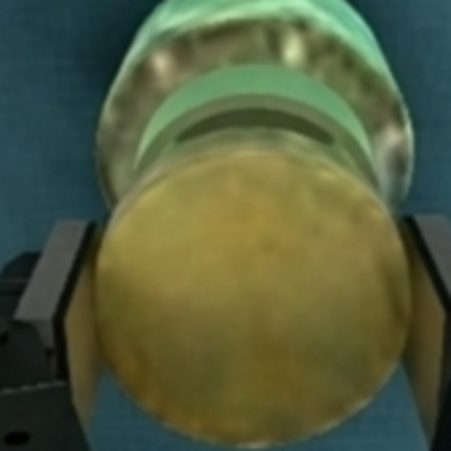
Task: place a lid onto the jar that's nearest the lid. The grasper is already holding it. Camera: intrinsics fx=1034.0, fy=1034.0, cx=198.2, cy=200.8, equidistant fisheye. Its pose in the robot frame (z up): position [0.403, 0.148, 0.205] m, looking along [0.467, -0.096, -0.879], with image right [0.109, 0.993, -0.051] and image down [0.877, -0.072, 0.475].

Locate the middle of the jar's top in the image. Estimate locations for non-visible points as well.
(254, 210)
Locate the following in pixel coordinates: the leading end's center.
(251, 272)
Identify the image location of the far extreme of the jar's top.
(253, 315)
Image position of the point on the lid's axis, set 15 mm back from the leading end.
(252, 311)
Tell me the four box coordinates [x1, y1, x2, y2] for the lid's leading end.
[101, 126, 399, 403]
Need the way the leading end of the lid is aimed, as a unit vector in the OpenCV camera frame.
[0.04, -0.31, 0.95]
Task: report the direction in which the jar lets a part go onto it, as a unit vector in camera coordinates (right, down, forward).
[0.05, -0.47, 0.88]
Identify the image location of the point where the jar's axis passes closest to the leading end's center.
(254, 253)
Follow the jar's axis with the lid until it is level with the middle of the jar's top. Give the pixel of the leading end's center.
(251, 228)
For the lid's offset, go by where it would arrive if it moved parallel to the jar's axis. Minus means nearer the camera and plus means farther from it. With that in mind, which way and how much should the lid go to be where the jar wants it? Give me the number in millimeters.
-3.5 mm
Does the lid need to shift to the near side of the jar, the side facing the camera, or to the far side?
near
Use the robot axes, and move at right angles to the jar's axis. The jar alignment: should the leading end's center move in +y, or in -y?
+y
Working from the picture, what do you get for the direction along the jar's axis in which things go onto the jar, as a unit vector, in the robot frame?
[0.00, 0.00, -1.00]
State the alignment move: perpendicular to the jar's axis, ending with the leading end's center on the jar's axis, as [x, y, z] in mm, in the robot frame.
[-3.4, 0.7, 0.0]
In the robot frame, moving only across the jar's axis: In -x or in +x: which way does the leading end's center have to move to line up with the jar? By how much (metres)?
-x, 0.0034 m
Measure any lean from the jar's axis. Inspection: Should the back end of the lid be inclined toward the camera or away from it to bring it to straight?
The back end should be inclined 10° away from the camera.
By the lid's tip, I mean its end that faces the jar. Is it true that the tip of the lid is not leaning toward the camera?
Yes
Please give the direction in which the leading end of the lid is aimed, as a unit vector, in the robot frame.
[0.18, -0.03, -0.98]
